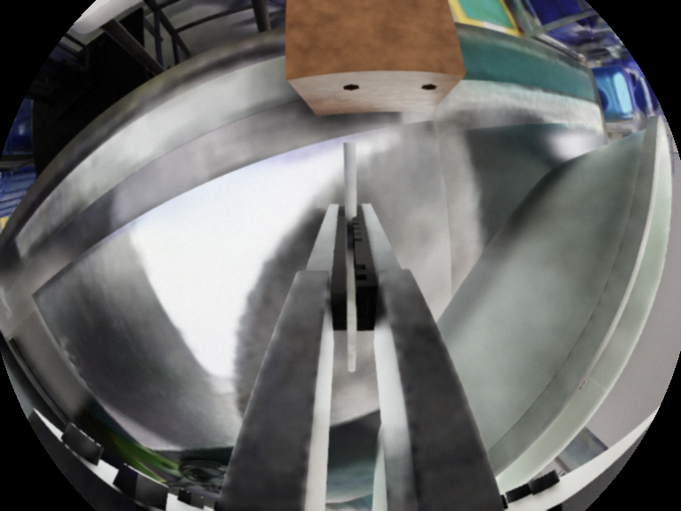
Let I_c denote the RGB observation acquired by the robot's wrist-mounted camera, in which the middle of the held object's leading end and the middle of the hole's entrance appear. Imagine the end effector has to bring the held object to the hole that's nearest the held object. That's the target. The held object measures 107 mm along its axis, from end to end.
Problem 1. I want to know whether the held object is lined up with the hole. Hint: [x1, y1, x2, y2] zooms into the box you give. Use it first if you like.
[230, 70, 460, 300]
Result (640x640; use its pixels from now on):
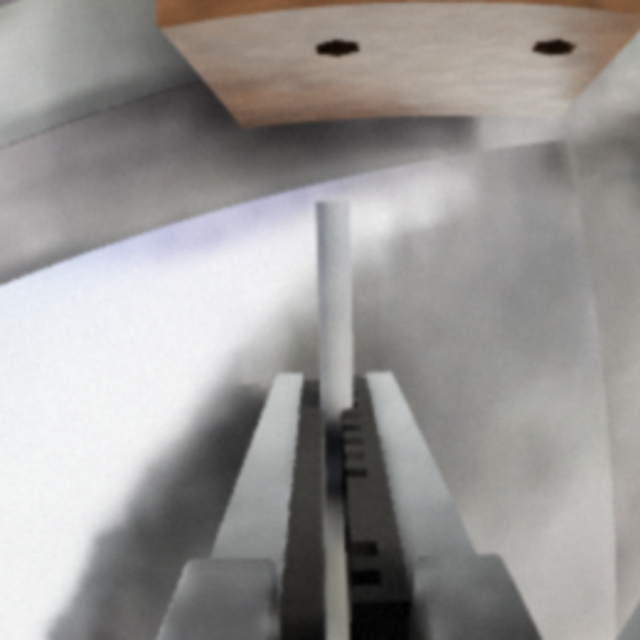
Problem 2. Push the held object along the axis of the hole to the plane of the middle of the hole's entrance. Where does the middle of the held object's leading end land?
(323,55)
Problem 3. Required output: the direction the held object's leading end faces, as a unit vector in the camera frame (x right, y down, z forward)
[-0.03, -0.89, -0.45]
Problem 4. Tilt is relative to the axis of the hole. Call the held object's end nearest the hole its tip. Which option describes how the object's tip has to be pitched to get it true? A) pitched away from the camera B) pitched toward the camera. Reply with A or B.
A
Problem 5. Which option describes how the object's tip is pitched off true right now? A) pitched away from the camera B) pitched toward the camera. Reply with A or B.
B
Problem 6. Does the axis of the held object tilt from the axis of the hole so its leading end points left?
No
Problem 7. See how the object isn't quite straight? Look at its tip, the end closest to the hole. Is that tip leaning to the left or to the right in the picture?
Right
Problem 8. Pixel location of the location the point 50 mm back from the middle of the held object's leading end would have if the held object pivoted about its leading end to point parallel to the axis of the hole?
(352,614)
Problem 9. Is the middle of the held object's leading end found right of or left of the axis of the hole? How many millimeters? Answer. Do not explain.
Left, 1.6 mm
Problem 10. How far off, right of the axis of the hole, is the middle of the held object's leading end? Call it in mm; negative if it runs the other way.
-1.6
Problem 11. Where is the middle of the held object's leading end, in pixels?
(333,201)
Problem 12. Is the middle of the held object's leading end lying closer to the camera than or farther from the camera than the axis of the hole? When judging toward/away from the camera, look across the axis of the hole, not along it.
Farther
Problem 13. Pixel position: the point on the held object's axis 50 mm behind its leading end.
(338,582)
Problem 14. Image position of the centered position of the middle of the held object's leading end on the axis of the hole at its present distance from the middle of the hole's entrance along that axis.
(347,197)
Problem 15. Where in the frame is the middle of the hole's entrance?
(337,48)
